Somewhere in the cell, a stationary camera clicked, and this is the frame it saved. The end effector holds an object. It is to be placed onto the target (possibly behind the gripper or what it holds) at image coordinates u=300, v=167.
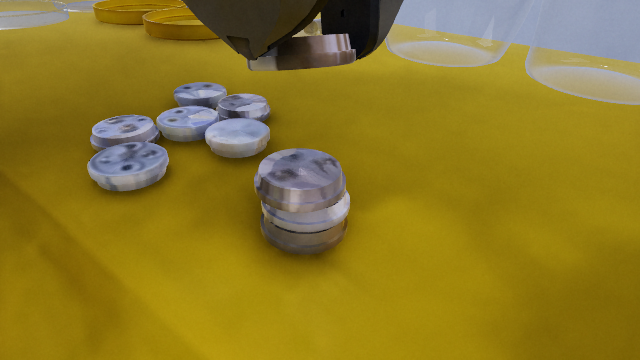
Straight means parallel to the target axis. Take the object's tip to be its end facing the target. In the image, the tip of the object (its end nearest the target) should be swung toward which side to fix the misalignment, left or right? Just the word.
left
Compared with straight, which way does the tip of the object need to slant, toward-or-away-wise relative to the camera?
Away from the camera
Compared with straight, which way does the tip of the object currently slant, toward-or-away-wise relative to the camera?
Toward the camera
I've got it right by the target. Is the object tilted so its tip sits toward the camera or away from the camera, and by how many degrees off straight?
Tip toward the camera, 13°
